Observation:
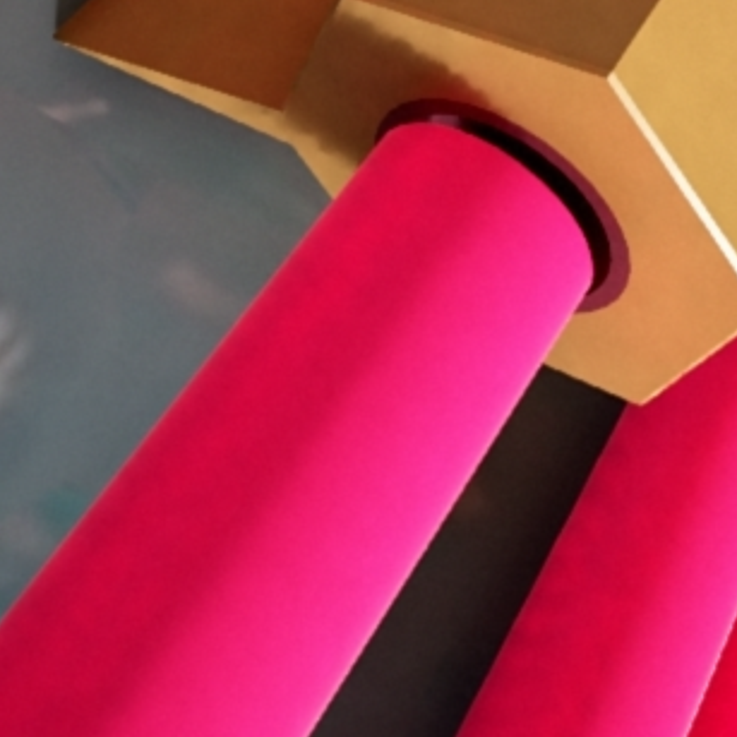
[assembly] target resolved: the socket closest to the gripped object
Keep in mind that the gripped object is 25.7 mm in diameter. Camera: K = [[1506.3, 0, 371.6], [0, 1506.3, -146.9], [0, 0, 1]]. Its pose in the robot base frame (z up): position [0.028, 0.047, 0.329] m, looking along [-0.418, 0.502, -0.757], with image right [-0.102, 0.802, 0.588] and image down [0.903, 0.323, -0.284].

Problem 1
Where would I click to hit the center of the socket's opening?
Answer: (497, 209)
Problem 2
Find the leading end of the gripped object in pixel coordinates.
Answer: (483, 212)
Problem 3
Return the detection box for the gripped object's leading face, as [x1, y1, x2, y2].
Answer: [380, 120, 595, 300]
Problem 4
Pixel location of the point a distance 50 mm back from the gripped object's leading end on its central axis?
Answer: (177, 645)
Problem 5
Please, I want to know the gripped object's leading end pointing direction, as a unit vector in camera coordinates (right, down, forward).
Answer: [0.56, -0.59, 0.58]
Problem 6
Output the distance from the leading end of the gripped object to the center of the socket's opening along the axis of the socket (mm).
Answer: 4.5 mm
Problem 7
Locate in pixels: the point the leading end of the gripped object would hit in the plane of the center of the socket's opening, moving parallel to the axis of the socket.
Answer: (504, 182)
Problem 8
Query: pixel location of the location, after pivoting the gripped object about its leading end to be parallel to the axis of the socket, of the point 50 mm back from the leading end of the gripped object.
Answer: (187, 644)
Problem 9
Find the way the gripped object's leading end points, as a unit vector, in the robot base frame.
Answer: [-0.83, 0.55, 0.05]
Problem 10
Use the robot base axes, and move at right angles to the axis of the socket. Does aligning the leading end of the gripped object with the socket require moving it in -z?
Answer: yes
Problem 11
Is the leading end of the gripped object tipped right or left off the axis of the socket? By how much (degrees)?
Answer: right, 1 degree
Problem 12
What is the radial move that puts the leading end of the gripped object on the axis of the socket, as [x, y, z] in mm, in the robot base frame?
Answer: [1.8, 2.7, -4.1]
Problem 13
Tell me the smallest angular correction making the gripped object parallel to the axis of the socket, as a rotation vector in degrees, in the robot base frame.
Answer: [-2, -3, -1]
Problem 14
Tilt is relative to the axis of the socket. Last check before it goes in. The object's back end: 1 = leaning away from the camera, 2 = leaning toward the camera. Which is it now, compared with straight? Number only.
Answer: 1
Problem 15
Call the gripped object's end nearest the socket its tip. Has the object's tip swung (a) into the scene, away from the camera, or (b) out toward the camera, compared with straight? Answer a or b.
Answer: b
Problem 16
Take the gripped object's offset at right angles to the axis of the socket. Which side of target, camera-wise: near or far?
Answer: Near.
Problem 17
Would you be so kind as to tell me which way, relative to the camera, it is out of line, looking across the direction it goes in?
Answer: Toward the camera
